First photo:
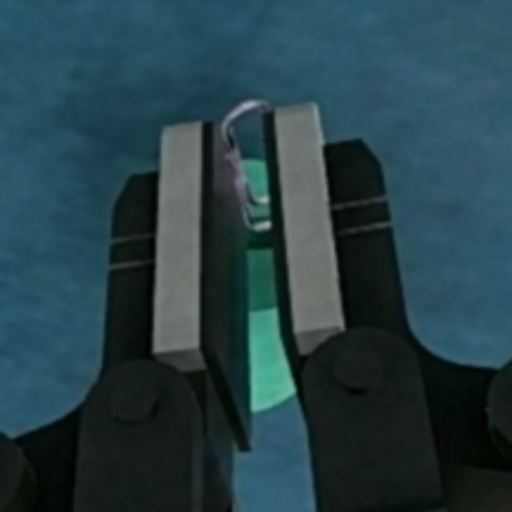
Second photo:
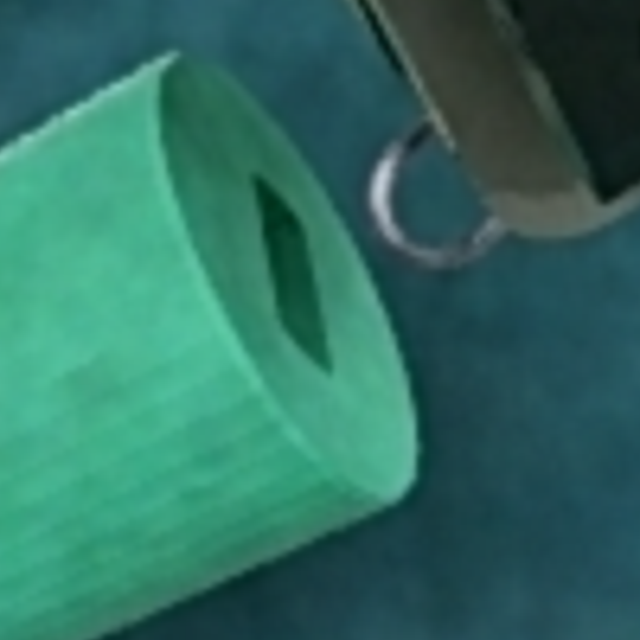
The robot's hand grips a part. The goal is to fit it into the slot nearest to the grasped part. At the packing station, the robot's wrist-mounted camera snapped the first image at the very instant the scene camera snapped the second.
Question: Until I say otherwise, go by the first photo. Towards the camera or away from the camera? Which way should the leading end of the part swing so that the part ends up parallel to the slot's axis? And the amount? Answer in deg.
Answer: 5° towards

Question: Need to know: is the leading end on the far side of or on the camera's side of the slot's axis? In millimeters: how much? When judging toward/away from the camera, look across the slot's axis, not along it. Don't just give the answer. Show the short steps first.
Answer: The first photo: leading end at (275, 223), slot at (245, 232)
The second photo: leading end at (381, 242), slot at (292, 273)
Let g be the gap along the axis, d the offset away from the first photo's camera, and s the offset to the right in the first photo
s ≈ 4.1 mm
In the first photo it looks 1.7 mm out along the axis: 0.56 g + 0.83 d - 0.02 s = 1.7
In the second photo it looks 4.8 mm out along the axis: 0.96 g + 0.17 d - 0.23 s = 4.8
Solving: g = 6.4 mm, d = -2.1 mm
=> 2.1 mm to the camera's side

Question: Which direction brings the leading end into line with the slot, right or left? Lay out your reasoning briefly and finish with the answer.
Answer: Leading end at (275, 223), slot at (245, 232)
Gap along the axis ≈ 6.4 mm
Pushed straight in, it lands at (272, 248)
Its miss has a component of 28.0 px right
Scale that way ≈ 6.8 px/mm
Offset = 28.0 / 6.8 = 4.1 mm
=> left

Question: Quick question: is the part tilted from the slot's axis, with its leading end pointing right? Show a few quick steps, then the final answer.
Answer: Leading end at (275, 223)
20 mm back along its center line: (250, 146)
If it were straight, that would be at (286, 137)
The difference has a component of 34.2 px left
At about 7.73 px/mm, that's 34.2 / 7.73 = 4.4 mm
Its rear end leans asin(4.4 / 20) = 13° that way, so its leading end points right
=> yes

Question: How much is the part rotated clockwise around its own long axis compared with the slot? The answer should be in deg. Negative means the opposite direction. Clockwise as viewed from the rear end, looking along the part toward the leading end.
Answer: -23

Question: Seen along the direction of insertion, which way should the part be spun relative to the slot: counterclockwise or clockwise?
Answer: It should be spun clockwise.

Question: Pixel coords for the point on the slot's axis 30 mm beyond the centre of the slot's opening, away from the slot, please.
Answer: (257, 102)

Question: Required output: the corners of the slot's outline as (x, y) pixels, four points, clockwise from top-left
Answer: (203, 217), (286, 215), (289, 248), (204, 250)

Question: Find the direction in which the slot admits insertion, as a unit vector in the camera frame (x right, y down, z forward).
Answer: [-0.08, 0.61, 0.79]

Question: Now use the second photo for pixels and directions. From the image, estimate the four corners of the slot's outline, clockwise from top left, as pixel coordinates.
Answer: (250, 164), (303, 220), (335, 385), (280, 329)

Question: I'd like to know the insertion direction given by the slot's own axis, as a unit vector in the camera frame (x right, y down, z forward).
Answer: [-0.78, 0.40, 0.47]

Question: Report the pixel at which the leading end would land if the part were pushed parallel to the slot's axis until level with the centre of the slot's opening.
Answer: (275, 296)

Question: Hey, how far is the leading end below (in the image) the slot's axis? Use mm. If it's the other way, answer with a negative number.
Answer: +0.7
